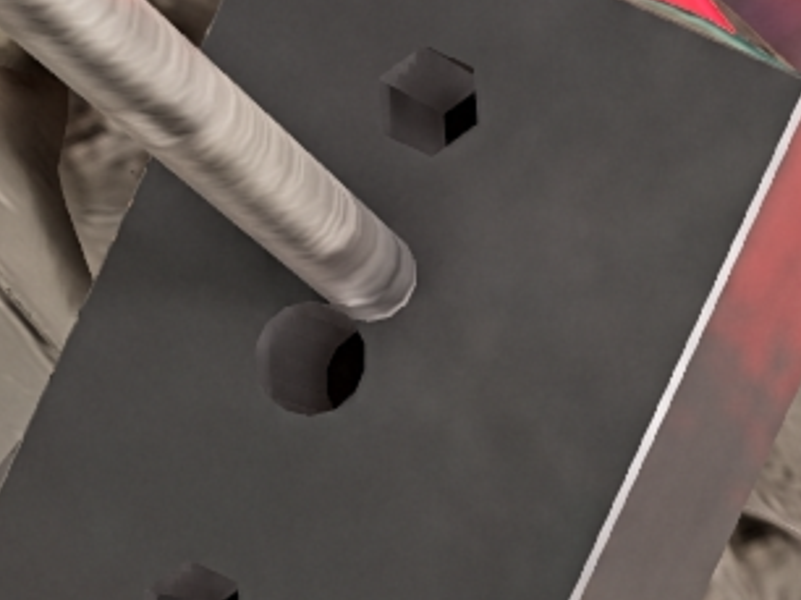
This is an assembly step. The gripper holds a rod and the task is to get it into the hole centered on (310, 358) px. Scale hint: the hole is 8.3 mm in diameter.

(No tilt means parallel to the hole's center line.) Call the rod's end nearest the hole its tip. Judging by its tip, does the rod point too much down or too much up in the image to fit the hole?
down

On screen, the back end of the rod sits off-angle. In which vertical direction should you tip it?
Down

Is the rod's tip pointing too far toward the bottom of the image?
Yes

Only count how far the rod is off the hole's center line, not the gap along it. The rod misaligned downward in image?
No

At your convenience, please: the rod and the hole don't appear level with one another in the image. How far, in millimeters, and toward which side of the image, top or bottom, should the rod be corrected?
Toward the bottom, 5.7 mm

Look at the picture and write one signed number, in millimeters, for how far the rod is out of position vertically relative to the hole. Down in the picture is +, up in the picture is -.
-5.7 mm

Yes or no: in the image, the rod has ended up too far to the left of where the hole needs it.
No

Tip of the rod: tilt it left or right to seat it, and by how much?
Right by 2°
